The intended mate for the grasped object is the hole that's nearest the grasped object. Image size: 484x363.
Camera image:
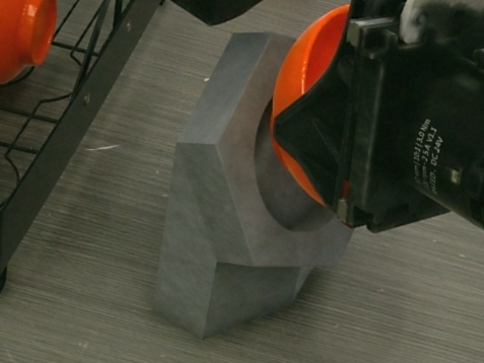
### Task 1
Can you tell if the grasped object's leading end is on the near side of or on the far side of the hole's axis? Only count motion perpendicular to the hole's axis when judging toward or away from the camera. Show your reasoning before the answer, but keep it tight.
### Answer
Leading end at (301, 136), hole at (307, 155)
Gap along the axis ≈ 6.2 mm
Pushed straight in, it lands at (292, 135)
Its miss has a component of 15.5 px to the near side
Scale that way ≈ 1.19 px/mm
Offset = 15.5 / 1.19 = 13.0 mm
Answer: near side
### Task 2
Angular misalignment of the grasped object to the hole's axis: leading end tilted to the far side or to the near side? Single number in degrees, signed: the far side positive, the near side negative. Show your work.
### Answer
Leading end at (301, 136)
10 mm back along its center line: (314, 132)
If it were straight, that would be at (315, 136)
The difference has a component of 0.6 px to the near side
At about 1.2 px/mm, that's 0.6 / 1.2 = 0.5 mm
Its back end leans asin(0.5 / 10) = 3° that way, so its leading end points to the far side
Answer: 3
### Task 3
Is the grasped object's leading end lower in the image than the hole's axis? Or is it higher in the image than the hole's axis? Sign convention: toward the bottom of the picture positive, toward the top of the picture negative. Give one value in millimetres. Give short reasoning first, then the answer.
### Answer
Leading end at (301, 136), hole at (307, 155)
Gap along the axis ≈ 6.2 mm
Pushed straight in, it lands at (292, 135)
Its miss has a component of 18.8 px toward the top of the picture
Scale that way ≈ 1.83 px/mm
Offset = 18.8 / 1.83 = 10.3 mm
Answer: -10.3
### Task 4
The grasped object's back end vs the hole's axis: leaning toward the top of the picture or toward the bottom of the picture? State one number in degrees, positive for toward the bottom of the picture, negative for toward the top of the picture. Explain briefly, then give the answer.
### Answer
Leading end at (301, 136)
10 mm back along its center line: (314, 132)
If it were straight, that would be at (315, 136)
The difference has a component of 4.4 px toward the top of the picture
At about 1.87 px/mm, that's 4.4 / 1.87 = 2.4 mm
Its back end leans asin(2.4 / 10) = 14° that way, so its leading end points toward the bottom of the picture
Answer: -14
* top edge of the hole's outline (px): (311, 76)
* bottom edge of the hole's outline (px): (304, 233)
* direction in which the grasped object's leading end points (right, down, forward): [-0.76, 0.12, 0.64]
